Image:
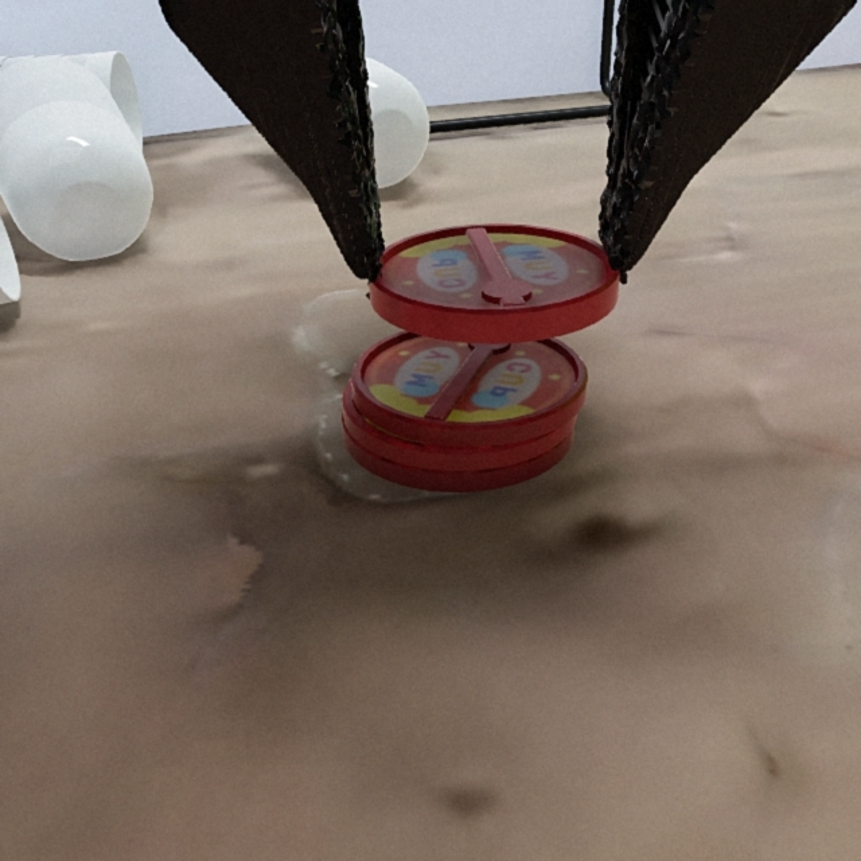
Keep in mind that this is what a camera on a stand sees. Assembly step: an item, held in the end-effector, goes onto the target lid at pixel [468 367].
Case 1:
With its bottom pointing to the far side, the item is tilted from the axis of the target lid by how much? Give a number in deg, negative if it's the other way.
-1
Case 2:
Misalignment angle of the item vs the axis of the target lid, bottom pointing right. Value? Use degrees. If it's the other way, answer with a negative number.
1
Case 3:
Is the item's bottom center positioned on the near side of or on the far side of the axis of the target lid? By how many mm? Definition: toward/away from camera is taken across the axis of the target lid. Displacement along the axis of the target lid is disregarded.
0.0 mm
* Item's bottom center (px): (493, 292)
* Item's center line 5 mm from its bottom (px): (493, 268)
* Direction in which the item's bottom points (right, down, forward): [0.03, 0.87, 0.50]
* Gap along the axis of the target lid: 17.2 mm
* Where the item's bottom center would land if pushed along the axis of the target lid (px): (492, 367)
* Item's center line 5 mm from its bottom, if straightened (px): (493, 268)
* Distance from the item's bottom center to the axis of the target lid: 4.9 mm
